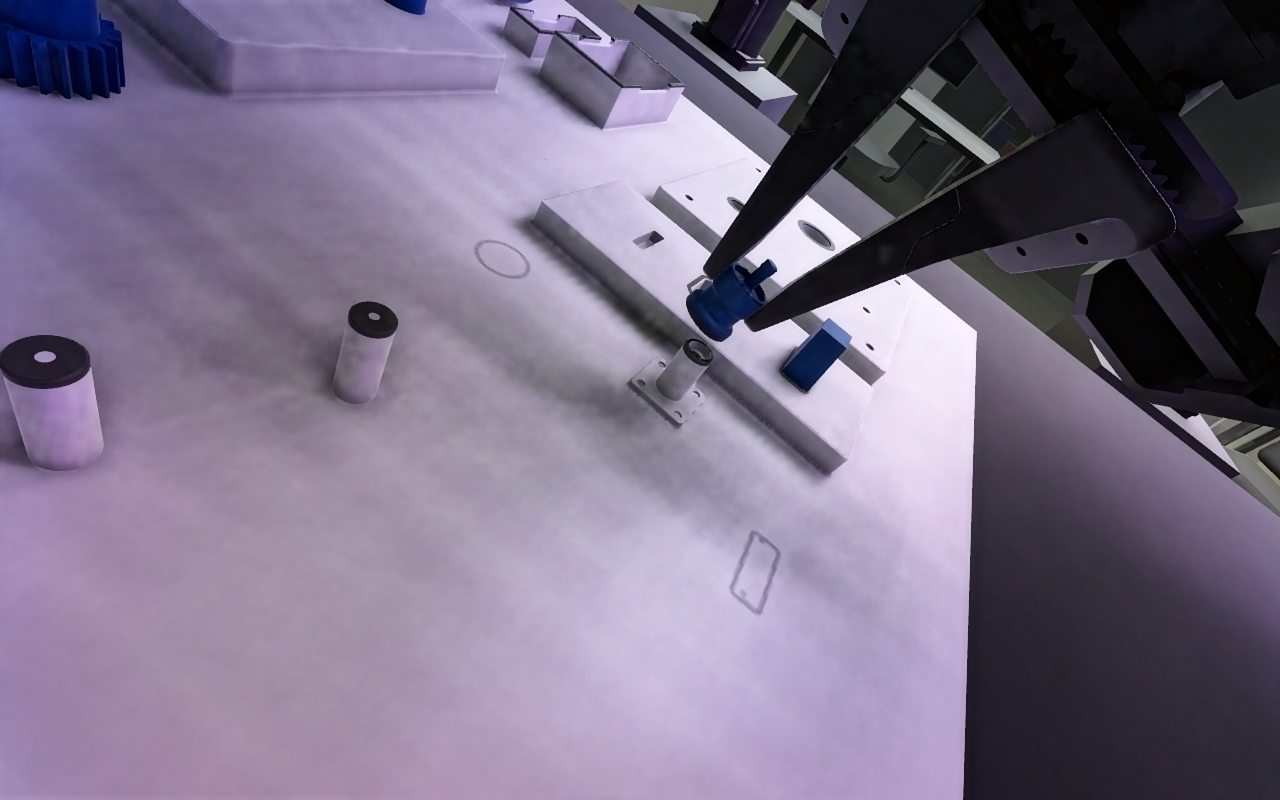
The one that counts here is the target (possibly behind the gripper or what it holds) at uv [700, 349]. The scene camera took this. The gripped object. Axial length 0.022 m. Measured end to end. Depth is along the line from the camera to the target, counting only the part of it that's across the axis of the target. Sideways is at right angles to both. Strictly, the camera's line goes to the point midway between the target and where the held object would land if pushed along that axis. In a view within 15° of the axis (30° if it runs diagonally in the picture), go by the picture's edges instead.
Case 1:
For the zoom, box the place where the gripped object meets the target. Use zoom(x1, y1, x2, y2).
zoom(630, 210, 840, 420)
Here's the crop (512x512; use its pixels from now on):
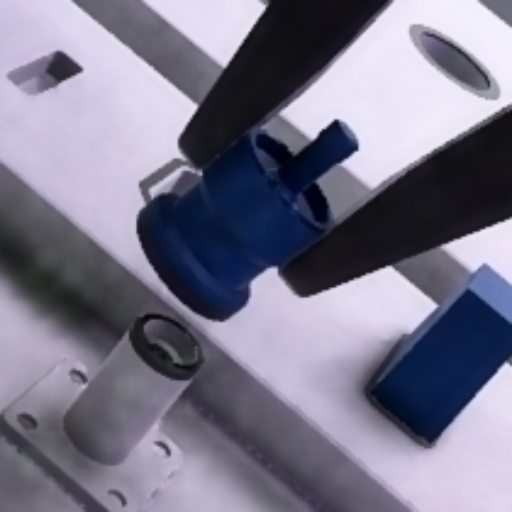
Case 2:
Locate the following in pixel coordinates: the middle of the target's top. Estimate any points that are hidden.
[171, 341]
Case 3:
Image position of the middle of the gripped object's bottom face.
[182, 266]
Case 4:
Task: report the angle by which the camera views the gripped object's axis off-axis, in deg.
69 deg
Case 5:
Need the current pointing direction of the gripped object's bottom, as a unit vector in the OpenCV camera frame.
[-0.68, 0.52, 0.51]
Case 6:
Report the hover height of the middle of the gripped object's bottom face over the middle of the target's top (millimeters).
3.7 mm
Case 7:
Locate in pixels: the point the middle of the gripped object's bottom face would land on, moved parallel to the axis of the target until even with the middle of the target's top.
[163, 291]
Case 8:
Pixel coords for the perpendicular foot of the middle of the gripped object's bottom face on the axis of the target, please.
[190, 316]
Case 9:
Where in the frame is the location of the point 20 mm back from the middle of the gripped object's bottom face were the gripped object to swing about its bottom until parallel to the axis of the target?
[295, 117]
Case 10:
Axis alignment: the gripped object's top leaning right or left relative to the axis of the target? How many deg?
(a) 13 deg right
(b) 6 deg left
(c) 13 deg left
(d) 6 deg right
a
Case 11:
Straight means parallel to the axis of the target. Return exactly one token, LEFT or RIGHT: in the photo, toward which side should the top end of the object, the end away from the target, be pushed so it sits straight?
LEFT
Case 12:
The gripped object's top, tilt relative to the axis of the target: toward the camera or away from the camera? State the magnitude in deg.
Away, 7 deg
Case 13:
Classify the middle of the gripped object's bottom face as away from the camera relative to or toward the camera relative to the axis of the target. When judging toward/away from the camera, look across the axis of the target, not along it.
Away
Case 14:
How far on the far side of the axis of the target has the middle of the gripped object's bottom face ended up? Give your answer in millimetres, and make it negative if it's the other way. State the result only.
7.2
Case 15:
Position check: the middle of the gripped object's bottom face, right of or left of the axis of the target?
Left
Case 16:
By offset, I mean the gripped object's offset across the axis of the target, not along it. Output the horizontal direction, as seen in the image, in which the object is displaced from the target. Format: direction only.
left
